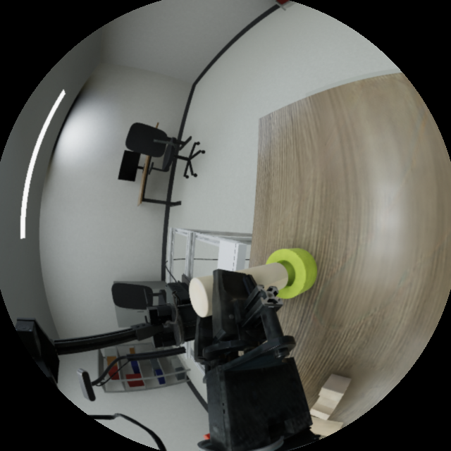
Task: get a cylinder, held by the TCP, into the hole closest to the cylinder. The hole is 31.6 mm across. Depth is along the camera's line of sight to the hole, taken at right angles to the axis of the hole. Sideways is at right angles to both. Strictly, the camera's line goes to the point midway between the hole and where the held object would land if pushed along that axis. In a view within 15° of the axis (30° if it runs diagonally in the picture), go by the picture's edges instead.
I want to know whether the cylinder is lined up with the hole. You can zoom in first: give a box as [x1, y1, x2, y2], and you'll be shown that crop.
[190, 190, 340, 340]
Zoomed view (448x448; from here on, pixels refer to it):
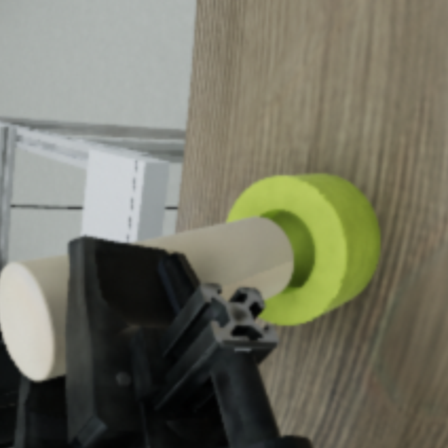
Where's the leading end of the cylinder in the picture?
[259, 257]
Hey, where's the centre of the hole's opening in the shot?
[278, 252]
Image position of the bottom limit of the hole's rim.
[287, 293]
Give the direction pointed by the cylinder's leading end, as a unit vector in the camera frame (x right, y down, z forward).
[0.81, 0.02, 0.59]
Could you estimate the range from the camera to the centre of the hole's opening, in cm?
18.2 cm
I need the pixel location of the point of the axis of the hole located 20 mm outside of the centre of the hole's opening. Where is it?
[244, 260]
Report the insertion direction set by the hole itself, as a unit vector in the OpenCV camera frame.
[0.82, 0.08, 0.57]
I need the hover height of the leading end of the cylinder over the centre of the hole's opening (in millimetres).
11.2 mm
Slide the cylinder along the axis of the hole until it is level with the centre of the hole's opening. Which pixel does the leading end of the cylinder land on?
[278, 252]
